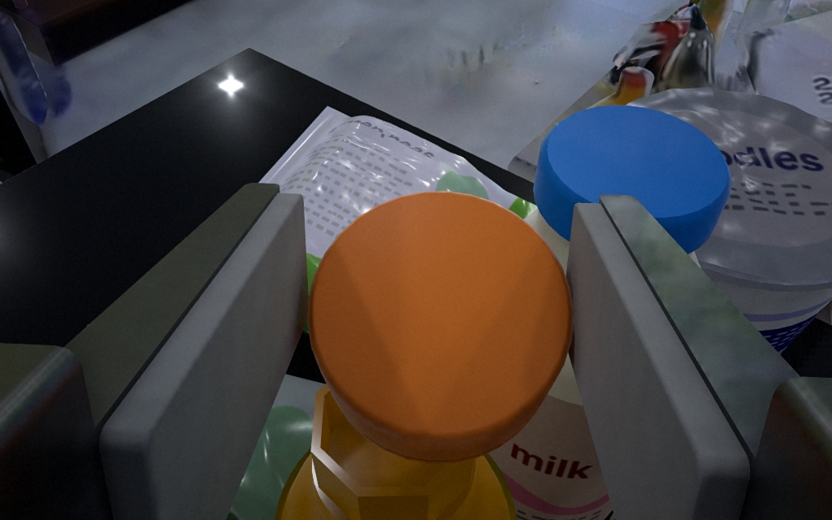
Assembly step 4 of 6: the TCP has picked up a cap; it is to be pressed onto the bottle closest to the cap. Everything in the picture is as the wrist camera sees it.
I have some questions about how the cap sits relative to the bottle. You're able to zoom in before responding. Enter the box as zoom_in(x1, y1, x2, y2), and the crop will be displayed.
zoom_in(220, 60, 680, 520)
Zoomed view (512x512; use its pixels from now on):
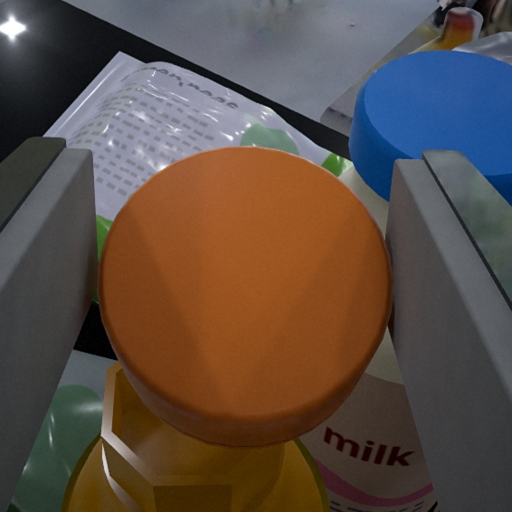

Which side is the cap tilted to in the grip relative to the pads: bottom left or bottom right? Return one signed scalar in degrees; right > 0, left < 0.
0

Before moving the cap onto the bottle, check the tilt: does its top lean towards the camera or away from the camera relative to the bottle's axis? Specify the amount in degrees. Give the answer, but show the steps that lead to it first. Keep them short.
If it were straight, the cap would be seen about 36° from end-on
It's seen about 17° from end-on
Its top leans 36 - 17 = 19° towards the camera, so its bottom points away from the camera
Answer: Towards, 19 degrees

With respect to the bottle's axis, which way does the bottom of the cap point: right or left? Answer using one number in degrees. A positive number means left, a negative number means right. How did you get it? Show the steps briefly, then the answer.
Bottom at (242, 319)
10 mm back along its center line: (243, 294)
If it were straight, that would be at (245, 269)
The difference has a component of 1.8 px left
At about 8.54 px/mm, that's 1.8 / 8.54 = 0.2 mm
Its top leans asin(0.2 / 10) = 1° that way, so its bottom points right
Answer: -1

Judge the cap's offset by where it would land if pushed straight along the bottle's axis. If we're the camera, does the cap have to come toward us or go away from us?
toward us

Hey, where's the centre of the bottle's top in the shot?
(192, 400)

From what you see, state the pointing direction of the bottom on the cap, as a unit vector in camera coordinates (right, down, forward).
[0.02, 0.40, 0.92]

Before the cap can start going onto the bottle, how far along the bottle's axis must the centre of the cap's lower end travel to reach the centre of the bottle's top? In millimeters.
16.9 mm

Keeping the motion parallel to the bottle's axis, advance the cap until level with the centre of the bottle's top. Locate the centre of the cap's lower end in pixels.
(238, 388)

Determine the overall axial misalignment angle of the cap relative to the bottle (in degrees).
19 degrees

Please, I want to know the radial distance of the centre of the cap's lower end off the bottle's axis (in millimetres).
6.9 mm
